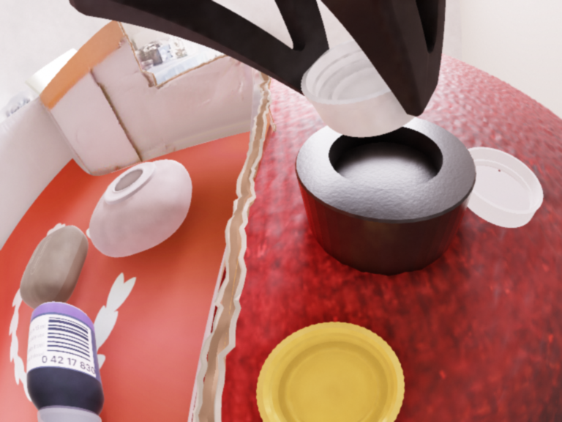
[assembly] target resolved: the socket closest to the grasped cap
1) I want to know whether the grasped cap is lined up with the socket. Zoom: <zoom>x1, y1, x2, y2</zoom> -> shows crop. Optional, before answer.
<zoom>270, 40, 480, 250</zoom>
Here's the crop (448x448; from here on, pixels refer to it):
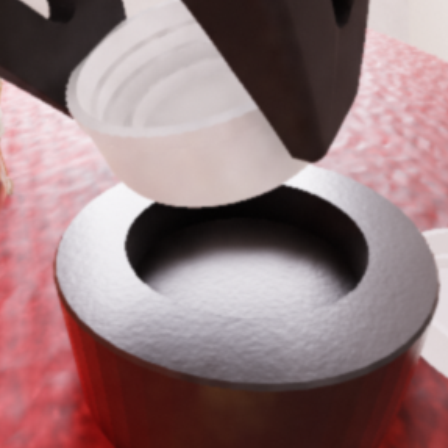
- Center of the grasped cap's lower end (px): [219, 126]
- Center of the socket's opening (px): [247, 235]
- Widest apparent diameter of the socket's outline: 244 px
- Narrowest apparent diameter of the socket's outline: 137 px
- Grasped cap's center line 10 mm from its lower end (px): [197, 70]
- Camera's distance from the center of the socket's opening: 8.3 cm
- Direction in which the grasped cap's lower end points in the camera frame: [0.52, 0.44, 0.73]
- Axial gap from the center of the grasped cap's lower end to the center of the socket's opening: 17 mm
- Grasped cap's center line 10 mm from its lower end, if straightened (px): [212, 59]
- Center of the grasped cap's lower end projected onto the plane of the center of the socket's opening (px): [224, 226]
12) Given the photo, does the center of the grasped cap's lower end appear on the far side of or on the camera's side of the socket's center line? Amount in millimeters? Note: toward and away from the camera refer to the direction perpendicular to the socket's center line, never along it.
3 mm to the far side
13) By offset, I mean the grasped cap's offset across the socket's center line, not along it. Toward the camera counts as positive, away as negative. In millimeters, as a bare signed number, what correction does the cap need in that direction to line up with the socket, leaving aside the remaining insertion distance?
3
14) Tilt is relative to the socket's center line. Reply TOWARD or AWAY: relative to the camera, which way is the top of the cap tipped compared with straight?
TOWARD
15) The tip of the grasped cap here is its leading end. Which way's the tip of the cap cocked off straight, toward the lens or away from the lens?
Away
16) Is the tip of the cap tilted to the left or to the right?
The tip is tilted to the right.
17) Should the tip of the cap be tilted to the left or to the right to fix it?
The tip should be tilted to the left.
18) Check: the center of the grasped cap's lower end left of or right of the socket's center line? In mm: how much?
4 mm left
